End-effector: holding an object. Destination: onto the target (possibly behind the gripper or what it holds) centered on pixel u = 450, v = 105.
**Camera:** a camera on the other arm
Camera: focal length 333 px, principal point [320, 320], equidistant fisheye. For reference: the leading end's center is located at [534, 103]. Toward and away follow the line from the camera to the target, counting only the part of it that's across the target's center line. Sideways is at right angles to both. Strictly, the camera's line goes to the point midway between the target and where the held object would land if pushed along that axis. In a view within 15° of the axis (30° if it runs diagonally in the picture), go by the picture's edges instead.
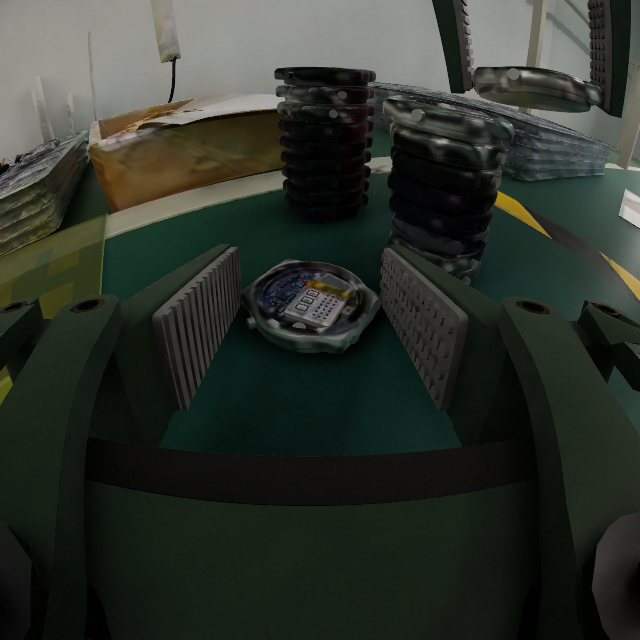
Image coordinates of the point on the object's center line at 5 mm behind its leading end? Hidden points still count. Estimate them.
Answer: [534, 90]

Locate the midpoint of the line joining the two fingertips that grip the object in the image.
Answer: [535, 94]

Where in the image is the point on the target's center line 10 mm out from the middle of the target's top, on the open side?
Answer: [454, 80]

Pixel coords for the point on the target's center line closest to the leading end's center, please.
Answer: [454, 81]

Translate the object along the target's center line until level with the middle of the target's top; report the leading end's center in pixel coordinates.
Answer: [530, 126]

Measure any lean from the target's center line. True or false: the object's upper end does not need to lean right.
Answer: false

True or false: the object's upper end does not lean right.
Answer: true

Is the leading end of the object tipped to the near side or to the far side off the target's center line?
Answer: Near side

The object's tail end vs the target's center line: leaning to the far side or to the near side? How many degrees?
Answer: 9° to the far side

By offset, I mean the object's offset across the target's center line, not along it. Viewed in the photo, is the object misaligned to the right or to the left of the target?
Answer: Right

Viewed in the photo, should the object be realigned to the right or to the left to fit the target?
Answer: Left
